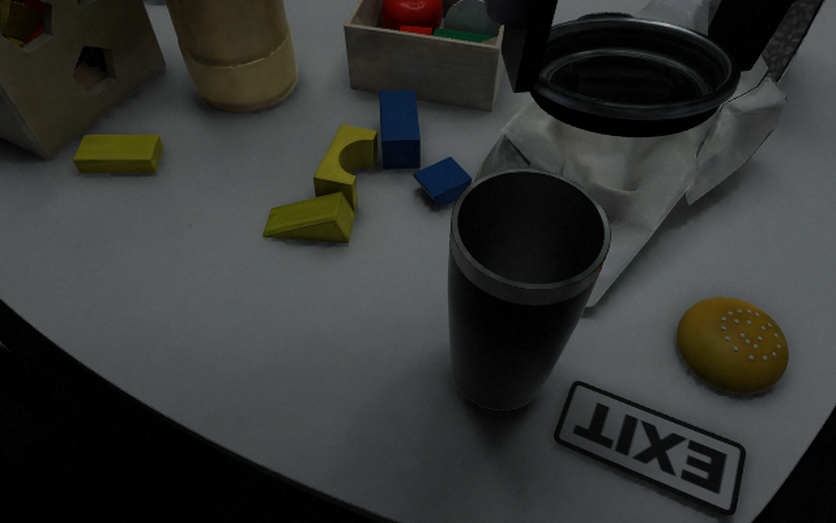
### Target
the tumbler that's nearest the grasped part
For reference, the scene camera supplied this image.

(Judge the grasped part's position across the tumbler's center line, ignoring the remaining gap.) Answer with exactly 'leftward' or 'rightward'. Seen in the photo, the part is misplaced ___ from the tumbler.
rightward
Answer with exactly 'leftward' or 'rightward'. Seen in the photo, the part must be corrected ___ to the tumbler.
leftward
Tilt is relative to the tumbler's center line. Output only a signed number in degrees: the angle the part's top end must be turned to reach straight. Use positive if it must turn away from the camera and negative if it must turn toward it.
-10
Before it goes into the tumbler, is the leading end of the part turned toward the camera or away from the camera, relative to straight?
toward
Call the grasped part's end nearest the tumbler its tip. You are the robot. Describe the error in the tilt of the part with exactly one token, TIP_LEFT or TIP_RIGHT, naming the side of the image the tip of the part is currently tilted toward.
TIP_RIGHT
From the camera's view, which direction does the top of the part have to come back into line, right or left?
Right
